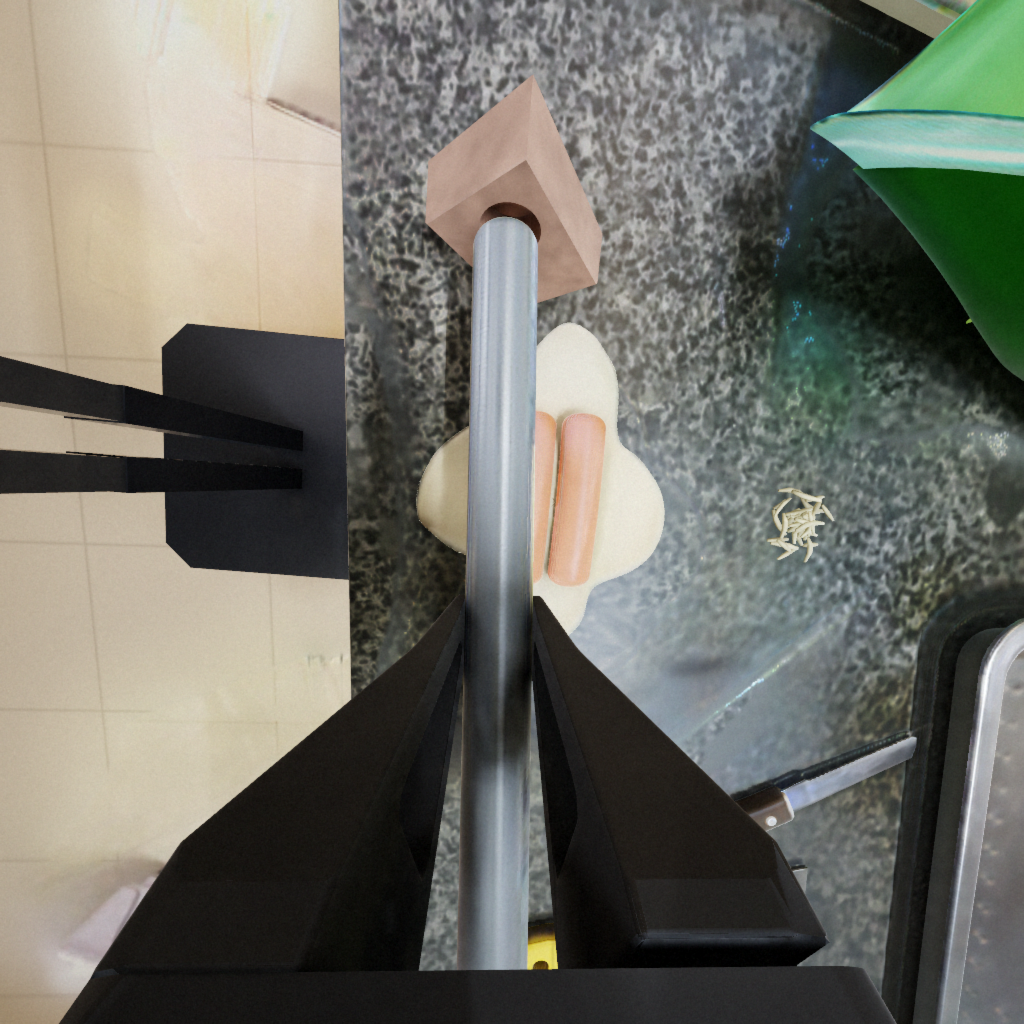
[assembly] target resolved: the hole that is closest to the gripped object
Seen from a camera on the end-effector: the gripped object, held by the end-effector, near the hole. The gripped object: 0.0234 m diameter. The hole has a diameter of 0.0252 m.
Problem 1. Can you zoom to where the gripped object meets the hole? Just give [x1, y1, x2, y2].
[250, 60, 730, 540]
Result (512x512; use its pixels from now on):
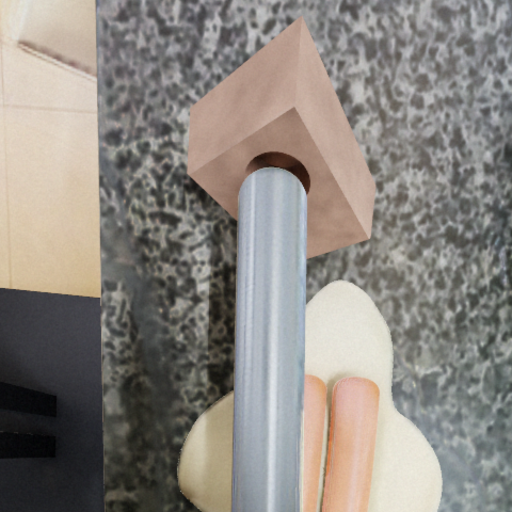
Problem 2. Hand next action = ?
Swing the gripped object's rear end 3 degrees left and 8 degrees away from the camera, pivoting on its leading end. Move the gripped object 1.2 mm right and 15.2 mm away from the camera. Then slide it straight in.
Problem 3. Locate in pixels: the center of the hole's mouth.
[277, 182]
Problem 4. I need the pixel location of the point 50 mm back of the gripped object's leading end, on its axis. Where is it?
[270, 346]
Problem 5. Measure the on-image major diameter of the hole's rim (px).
67 px
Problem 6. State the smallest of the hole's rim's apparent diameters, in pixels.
55 px
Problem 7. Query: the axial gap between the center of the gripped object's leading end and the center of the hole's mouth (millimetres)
17.8 mm
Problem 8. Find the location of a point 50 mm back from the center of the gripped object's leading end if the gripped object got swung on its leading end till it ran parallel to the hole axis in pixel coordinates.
[261, 352]
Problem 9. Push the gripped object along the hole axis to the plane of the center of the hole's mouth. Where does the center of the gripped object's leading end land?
[277, 144]
